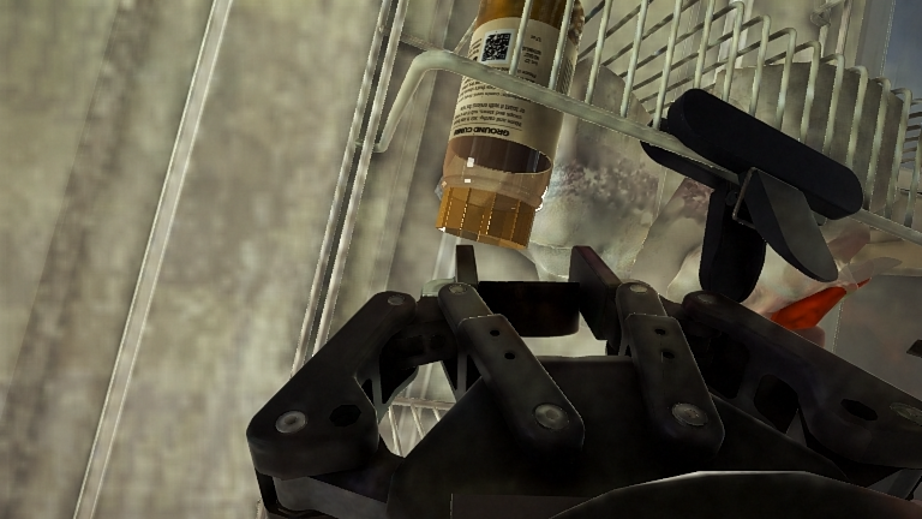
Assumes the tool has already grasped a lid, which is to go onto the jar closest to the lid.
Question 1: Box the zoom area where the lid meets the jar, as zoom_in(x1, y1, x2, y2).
zoom_in(320, 140, 650, 470)
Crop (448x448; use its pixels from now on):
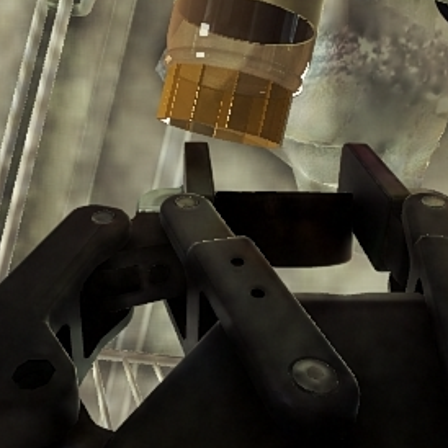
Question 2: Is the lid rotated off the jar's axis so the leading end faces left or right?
left
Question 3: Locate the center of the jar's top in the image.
(219, 133)
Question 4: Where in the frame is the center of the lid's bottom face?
(276, 191)
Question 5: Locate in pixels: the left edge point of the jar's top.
(157, 120)
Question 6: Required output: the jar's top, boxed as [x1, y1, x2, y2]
[157, 117, 281, 148]
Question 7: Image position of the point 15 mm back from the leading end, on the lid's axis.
(275, 242)
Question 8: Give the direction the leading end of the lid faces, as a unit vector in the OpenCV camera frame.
[0.01, -1.00, 0.05]
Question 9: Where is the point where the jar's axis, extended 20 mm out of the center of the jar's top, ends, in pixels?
(204, 198)
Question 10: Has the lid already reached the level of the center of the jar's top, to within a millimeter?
no
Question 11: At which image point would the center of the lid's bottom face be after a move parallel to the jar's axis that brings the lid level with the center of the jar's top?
(285, 148)
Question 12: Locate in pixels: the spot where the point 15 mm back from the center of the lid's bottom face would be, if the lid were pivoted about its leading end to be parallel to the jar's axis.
(265, 241)
